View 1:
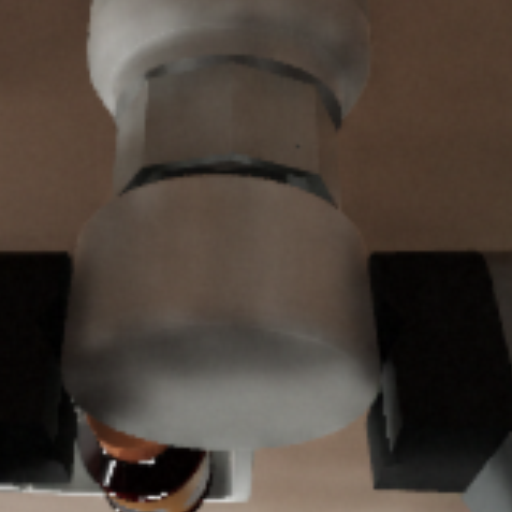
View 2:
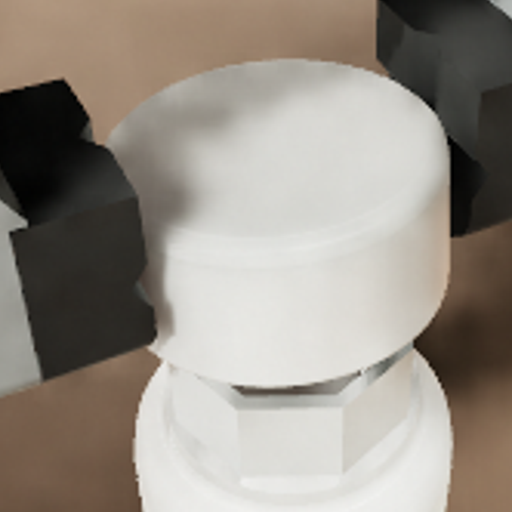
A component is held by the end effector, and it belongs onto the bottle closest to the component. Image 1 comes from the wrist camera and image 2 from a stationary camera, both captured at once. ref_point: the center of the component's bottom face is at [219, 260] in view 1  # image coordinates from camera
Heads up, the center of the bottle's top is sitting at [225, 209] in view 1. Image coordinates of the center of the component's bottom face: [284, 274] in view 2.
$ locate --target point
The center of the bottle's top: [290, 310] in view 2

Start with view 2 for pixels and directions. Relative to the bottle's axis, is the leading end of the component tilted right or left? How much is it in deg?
right, 3 degrees
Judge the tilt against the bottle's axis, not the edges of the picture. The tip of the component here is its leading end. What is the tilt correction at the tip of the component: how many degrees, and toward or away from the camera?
8° away from the camera
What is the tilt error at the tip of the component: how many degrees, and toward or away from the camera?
8° toward the camera
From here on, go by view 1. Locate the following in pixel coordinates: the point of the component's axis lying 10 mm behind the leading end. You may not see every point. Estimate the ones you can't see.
[218, 350]
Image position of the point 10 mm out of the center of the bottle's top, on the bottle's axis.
[224, 300]
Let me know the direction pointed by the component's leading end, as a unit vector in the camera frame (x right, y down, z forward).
[0.05, -0.74, 0.67]
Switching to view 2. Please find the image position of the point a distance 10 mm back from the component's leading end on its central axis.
[275, 183]
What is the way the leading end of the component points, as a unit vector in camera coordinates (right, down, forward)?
[0.05, 0.80, 0.60]
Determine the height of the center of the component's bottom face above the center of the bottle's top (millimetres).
6 mm
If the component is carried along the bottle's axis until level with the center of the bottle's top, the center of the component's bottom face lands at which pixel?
[286, 314]
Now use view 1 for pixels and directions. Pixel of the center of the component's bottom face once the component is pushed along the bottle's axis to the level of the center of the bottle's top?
[220, 210]
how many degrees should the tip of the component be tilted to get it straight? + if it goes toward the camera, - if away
+9°
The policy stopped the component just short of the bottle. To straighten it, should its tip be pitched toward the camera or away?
Its tip should be pitched toward the camera.
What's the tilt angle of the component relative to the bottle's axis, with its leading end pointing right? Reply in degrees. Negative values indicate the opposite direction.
-1
